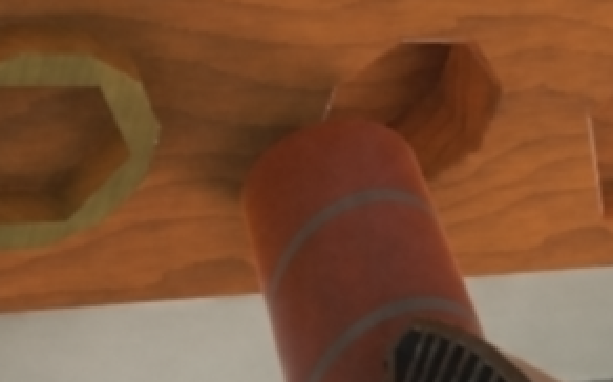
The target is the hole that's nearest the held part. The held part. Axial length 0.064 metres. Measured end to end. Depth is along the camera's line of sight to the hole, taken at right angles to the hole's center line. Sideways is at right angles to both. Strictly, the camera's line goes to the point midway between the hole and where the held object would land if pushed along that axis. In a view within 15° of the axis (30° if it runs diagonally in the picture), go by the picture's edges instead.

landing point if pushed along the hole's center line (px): x=312, y=151

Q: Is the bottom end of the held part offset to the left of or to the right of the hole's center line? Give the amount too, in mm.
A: left, 13.8 mm

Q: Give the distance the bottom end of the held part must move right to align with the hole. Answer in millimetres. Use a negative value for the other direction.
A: 13.8
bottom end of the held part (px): x=328, y=181
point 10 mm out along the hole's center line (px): x=439, y=167
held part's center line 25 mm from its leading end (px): x=374, y=328
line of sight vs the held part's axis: 47°
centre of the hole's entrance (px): x=409, y=120

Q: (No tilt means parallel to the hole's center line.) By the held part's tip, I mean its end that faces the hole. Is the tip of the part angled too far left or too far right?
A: Too far right

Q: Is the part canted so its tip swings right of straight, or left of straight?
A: Right
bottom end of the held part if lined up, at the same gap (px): x=427, y=148
